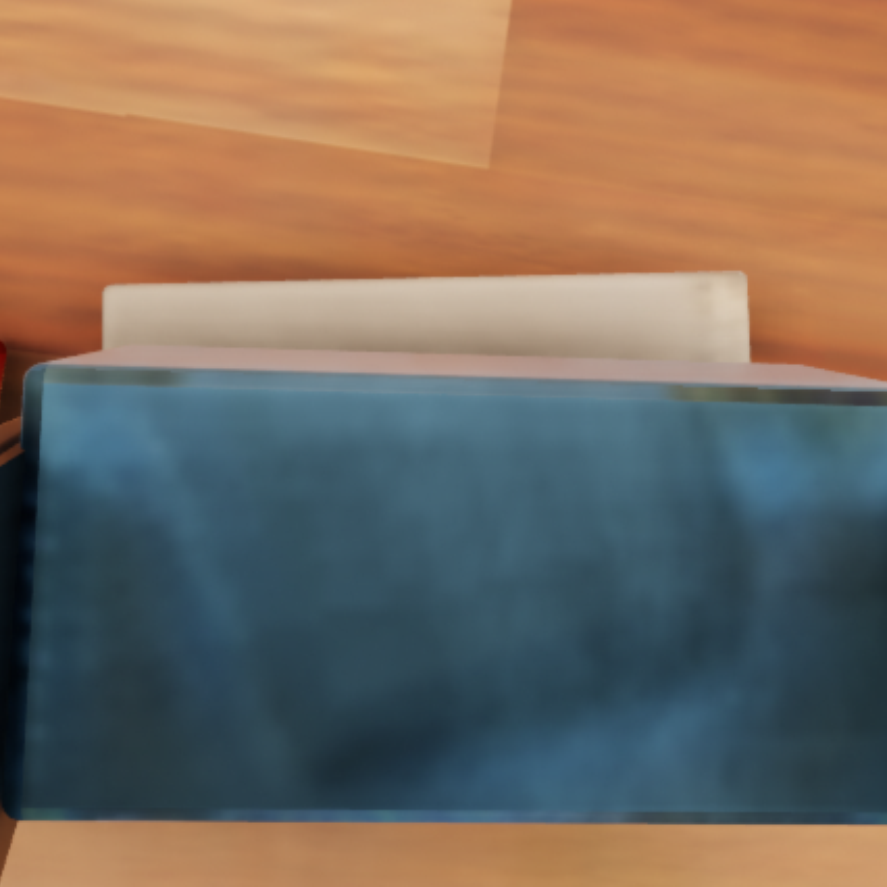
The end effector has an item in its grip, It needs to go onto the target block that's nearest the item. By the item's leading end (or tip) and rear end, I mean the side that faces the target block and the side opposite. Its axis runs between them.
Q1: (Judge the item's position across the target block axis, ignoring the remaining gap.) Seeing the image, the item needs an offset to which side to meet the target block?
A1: The left
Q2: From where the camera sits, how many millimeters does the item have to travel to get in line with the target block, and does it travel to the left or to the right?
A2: 1.6 mm, to the left
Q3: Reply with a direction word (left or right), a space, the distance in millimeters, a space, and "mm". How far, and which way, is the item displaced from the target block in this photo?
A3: right 1.6 mm
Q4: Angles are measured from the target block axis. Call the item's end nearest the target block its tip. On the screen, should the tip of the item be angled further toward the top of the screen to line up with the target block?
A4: No
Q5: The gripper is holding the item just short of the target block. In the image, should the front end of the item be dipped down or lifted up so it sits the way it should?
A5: down
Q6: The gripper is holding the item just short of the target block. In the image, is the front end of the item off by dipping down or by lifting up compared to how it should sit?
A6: up
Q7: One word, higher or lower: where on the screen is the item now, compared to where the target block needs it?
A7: lower
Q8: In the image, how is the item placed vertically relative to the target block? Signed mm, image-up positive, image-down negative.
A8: -6.7 mm
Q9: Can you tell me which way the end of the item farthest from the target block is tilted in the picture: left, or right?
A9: Left
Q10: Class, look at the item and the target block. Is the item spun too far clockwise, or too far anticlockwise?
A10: clockwise
